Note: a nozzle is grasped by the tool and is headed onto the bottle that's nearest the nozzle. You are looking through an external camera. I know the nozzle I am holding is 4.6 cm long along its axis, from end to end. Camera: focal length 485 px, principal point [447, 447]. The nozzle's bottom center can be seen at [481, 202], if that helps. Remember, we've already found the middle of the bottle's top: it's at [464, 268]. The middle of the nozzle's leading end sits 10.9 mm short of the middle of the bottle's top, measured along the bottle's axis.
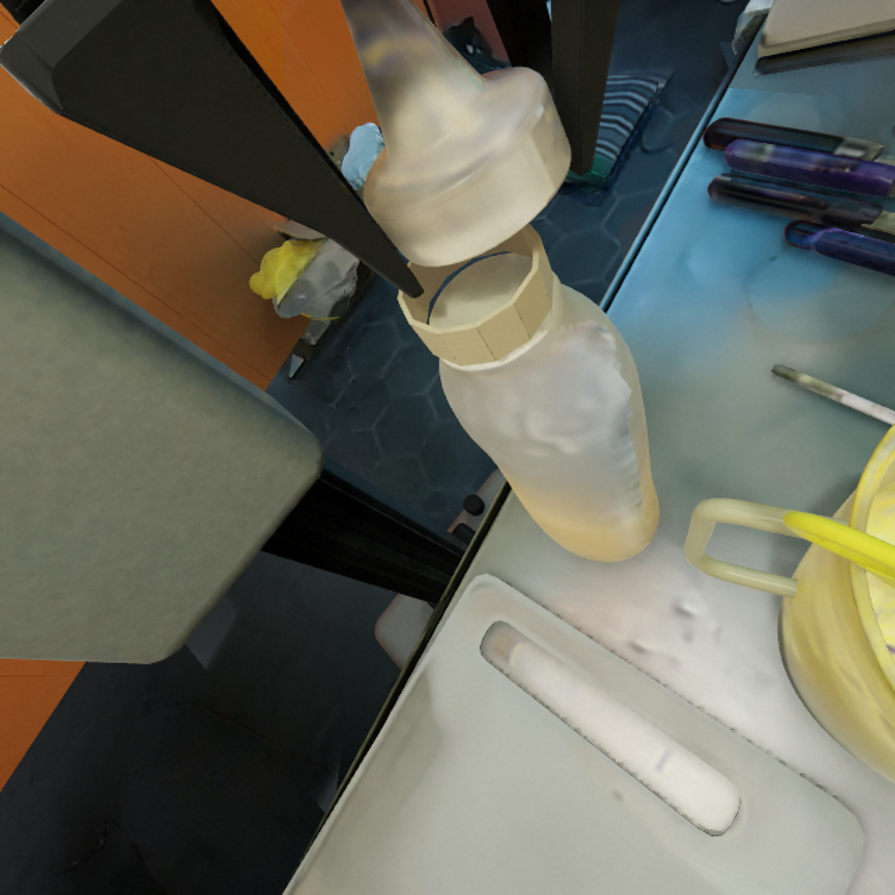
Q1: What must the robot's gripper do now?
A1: Tilt the nozzle's top 10 deg to the near side, pivoting on its bottom. Move the nozzle 10 mm left and 4 mm to the near side. Then push it straight on.
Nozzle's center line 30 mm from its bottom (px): [415, 63]
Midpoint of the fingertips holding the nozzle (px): [490, 226]
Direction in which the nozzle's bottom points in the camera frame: [0.47, 0.52, 0.71]
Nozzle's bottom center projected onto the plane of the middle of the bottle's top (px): [497, 237]
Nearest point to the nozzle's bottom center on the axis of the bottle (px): [447, 236]
